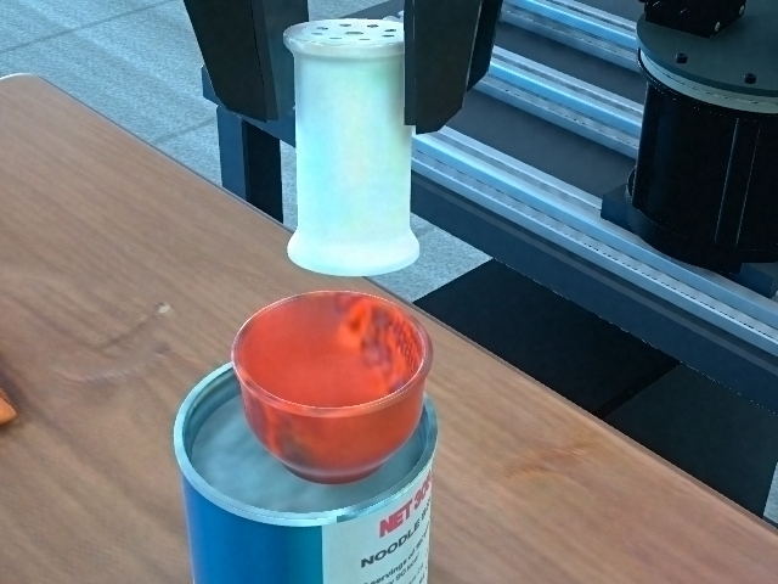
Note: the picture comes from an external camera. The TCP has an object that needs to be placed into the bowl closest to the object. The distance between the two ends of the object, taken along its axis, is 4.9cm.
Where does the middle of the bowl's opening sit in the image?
(332, 346)
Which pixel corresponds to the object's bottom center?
(353, 252)
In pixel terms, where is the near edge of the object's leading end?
(354, 277)
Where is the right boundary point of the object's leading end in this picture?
(419, 252)
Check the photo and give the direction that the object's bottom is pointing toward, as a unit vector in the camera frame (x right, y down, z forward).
[-0.01, 0.92, 0.39]
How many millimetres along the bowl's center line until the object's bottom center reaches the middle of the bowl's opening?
25.2 mm
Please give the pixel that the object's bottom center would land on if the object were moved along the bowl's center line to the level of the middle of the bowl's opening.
(354, 342)
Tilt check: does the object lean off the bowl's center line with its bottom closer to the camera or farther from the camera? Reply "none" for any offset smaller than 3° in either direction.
Closer
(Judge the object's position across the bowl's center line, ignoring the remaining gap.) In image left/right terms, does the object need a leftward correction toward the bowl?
Yes
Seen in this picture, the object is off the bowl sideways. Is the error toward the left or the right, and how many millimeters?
Toward the right, 5.1 mm
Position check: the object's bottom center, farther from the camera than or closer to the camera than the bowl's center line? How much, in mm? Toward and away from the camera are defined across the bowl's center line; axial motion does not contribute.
1.6 mm farther
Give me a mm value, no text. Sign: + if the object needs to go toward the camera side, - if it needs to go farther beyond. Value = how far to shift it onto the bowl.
1.6
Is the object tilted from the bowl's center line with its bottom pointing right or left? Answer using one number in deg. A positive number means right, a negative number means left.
0
